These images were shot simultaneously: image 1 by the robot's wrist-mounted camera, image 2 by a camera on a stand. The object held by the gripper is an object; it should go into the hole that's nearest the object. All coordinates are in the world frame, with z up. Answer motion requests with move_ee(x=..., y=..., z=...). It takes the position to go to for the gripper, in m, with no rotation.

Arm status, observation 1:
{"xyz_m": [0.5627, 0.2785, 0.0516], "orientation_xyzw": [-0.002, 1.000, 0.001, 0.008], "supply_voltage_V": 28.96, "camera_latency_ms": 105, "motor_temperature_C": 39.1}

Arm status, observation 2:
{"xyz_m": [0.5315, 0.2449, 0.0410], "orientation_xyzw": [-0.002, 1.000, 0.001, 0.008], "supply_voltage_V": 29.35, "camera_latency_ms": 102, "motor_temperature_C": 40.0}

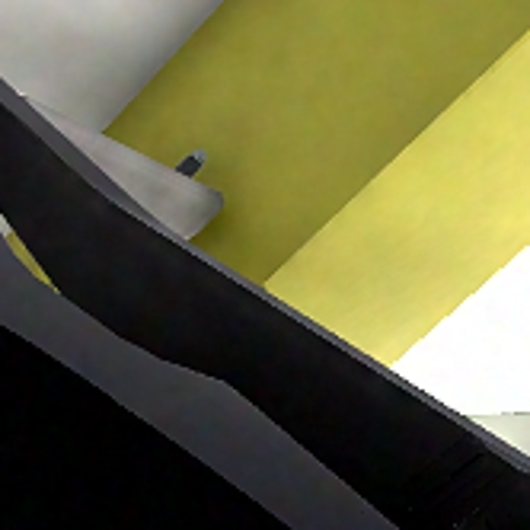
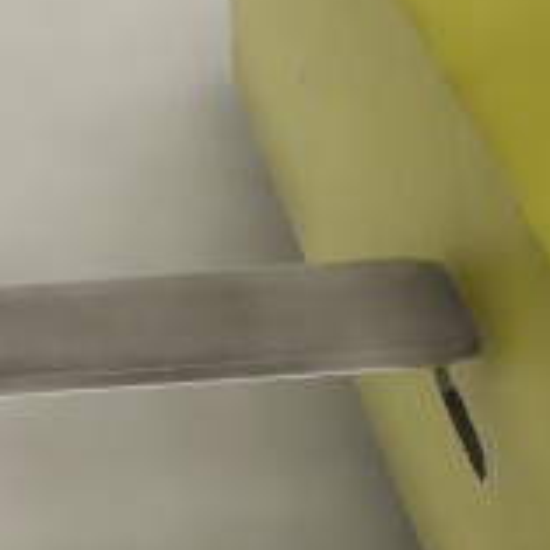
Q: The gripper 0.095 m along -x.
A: move_ee(x=0.4365, y=0.2449, z=0.0410)
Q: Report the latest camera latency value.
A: 102 ms
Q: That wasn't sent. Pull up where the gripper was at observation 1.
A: [0.5627, 0.2785, 0.0516]
